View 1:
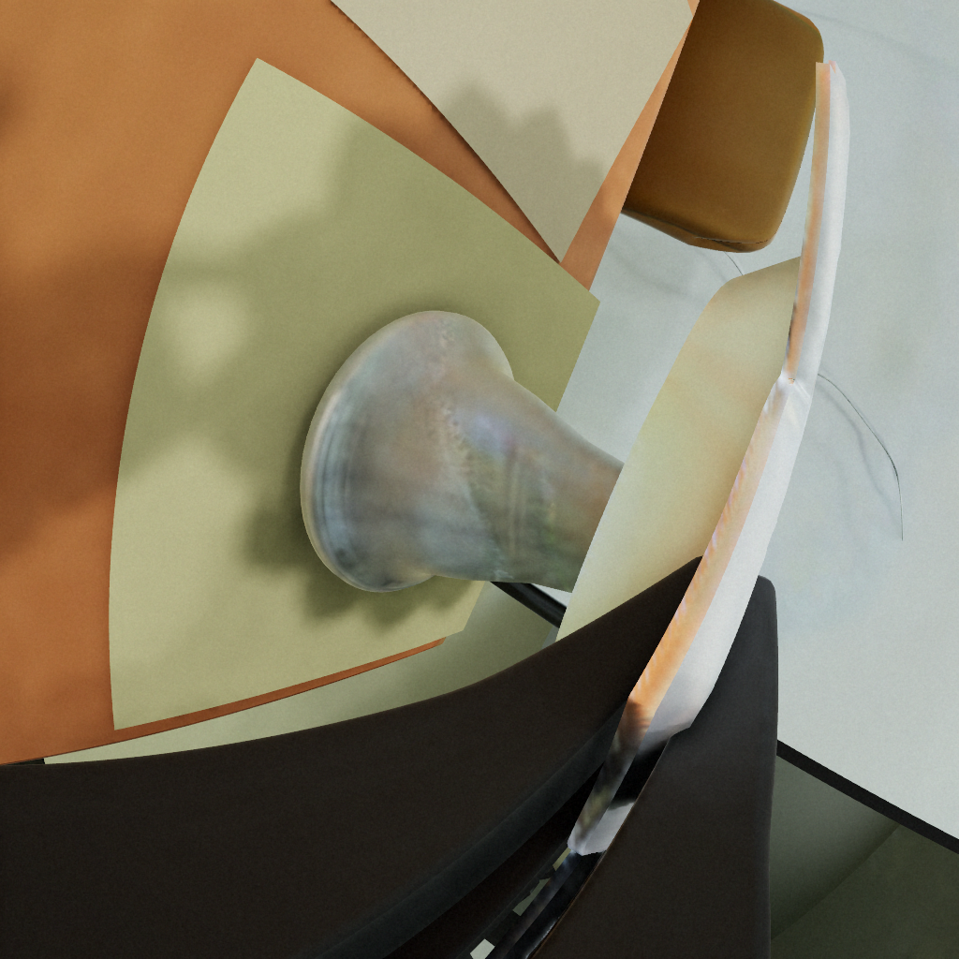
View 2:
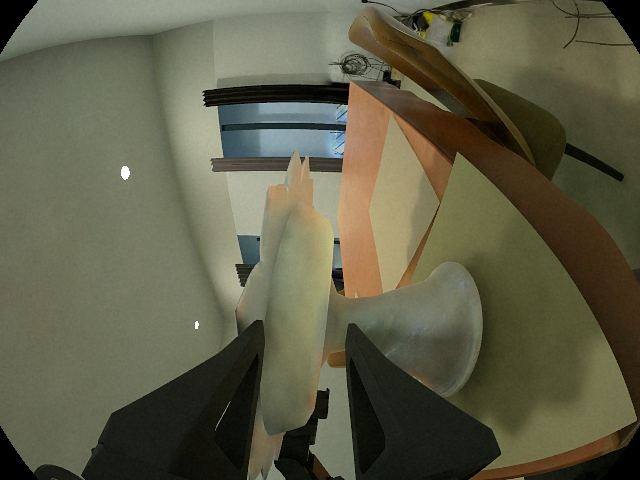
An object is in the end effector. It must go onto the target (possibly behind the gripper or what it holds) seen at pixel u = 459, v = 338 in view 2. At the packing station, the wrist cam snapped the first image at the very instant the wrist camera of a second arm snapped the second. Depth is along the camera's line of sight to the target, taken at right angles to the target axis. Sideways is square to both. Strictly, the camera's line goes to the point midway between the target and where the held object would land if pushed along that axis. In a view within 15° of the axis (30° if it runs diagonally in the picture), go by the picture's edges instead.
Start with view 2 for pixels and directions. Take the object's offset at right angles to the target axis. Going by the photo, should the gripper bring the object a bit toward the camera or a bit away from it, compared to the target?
A bit toward the camera, 7.0 mm.
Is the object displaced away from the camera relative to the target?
Yes
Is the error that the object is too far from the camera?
Yes
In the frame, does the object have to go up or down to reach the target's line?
It has to go down in the frame.
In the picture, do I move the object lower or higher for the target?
Move it lower in the picture.
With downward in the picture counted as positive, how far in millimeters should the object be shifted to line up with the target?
+11.3 mm
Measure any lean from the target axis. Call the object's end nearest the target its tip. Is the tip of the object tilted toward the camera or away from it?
toward
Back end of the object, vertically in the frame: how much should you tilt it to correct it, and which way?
6°, down
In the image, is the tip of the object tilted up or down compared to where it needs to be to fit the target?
down
